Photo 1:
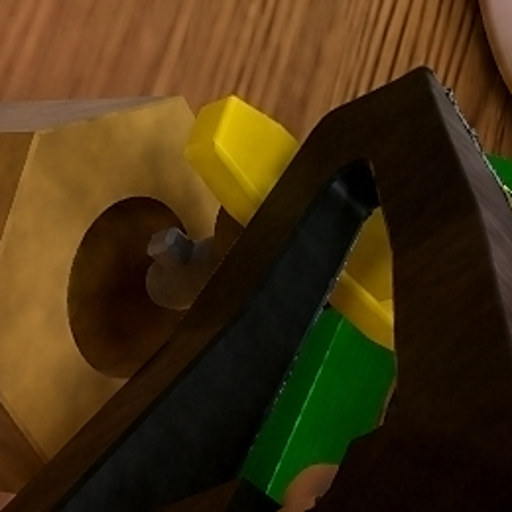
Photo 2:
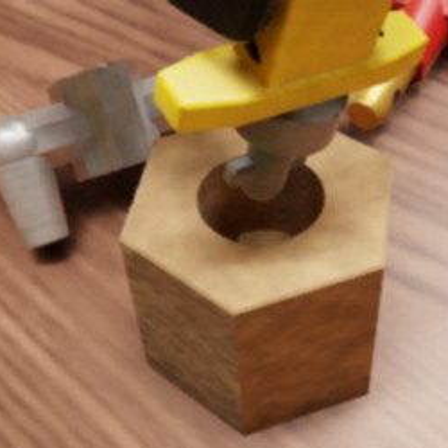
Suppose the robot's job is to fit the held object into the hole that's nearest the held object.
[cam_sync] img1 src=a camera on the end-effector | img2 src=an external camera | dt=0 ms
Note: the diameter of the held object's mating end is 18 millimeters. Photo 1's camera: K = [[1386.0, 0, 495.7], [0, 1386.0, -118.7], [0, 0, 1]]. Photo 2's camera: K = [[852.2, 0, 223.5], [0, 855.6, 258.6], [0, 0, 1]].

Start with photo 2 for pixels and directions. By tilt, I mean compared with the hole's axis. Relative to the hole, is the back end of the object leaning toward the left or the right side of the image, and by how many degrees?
Toward the right side, 14 degrees
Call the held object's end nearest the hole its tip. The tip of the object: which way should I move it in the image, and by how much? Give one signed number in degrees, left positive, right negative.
-14°
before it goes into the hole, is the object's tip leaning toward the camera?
no
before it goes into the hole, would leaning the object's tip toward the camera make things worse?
no
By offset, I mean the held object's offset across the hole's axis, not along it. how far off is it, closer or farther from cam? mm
closer, 1.5 mm
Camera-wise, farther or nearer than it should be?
Nearer
